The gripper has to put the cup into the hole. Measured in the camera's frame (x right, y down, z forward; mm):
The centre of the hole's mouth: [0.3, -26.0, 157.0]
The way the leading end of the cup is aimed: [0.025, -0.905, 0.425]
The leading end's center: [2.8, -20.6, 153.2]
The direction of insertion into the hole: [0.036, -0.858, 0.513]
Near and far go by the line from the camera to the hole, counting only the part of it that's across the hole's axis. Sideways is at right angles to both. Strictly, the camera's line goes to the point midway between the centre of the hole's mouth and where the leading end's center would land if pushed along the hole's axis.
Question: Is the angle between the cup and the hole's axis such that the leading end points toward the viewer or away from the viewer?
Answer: toward
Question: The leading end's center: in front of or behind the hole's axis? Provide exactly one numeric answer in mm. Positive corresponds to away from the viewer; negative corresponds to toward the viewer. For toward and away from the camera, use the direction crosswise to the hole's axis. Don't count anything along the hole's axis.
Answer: -0.6
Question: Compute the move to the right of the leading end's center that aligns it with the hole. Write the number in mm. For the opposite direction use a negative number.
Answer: -2.7
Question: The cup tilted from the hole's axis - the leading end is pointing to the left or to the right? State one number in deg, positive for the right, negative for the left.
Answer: -1
